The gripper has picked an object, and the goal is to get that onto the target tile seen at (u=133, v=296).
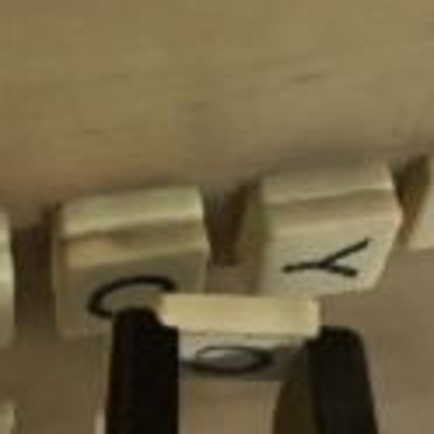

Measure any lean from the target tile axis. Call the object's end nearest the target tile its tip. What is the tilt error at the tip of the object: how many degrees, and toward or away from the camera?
7° toward the camera
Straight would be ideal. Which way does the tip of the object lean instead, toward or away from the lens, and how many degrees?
Toward the lens, 7°
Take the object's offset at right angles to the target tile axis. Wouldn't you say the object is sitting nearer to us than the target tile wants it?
Yes
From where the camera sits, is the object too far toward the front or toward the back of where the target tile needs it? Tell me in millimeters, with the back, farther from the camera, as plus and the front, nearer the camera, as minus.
-7 mm
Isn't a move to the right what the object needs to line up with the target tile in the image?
No
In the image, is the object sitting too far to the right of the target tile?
Yes
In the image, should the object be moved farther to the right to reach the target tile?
No
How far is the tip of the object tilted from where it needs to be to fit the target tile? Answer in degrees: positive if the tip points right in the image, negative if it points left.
+13°
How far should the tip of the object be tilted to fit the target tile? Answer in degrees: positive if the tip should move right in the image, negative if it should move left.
-13°
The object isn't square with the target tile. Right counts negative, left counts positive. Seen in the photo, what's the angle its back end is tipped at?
13°
